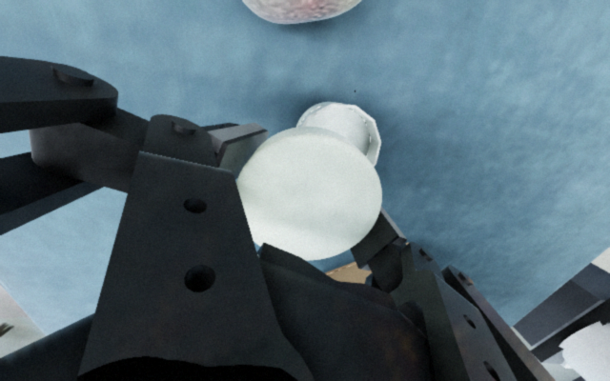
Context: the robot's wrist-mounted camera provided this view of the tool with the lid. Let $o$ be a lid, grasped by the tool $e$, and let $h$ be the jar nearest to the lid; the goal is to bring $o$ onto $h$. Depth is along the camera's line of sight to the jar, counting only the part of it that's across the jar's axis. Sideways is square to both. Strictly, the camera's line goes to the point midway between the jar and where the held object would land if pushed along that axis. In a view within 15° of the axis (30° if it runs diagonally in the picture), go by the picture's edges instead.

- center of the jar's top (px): (337, 151)
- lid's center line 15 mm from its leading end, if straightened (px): (308, 207)
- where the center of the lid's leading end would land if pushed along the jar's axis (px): (304, 164)
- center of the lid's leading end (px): (307, 189)
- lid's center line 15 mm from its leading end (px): (308, 208)
